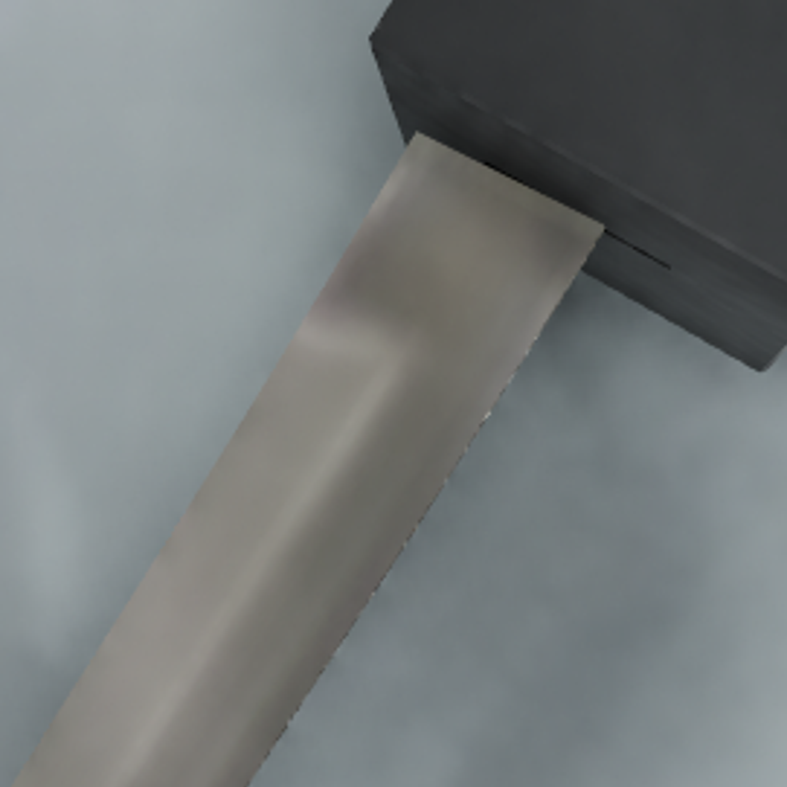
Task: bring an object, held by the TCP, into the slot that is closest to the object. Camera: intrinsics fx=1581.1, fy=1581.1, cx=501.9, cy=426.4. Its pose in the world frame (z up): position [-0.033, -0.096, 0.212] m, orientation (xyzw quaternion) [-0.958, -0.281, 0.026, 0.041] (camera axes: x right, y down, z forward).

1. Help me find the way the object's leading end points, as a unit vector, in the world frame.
[-0.03, 1.00, 0.03]
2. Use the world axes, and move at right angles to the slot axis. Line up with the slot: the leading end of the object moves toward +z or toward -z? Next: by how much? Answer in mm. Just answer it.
3.0 mm -z
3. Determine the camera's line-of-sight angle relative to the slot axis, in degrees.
78
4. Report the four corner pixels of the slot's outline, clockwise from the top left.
(482,159), (671,266), (670,269), (483,163)
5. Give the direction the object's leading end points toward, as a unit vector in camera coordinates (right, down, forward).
[0.51, -0.86, 0.03]
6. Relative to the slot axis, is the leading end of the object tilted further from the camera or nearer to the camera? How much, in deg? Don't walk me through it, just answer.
2 deg nearer
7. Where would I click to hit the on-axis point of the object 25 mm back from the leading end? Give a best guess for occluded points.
(400,360)
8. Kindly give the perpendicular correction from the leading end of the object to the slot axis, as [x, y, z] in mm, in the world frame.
[8.4, 0.3, -3.0]
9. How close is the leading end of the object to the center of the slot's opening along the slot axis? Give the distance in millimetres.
0.3 mm
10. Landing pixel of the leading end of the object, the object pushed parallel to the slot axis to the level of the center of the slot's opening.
(514,172)
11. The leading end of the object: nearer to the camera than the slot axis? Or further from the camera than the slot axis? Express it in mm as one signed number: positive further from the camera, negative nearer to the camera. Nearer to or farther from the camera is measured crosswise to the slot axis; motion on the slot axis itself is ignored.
-1.9
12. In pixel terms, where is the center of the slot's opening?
(576,214)
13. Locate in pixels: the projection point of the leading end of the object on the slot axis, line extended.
(575,216)
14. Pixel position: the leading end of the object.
(512,174)
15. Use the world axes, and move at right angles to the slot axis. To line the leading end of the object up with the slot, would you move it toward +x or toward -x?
+x
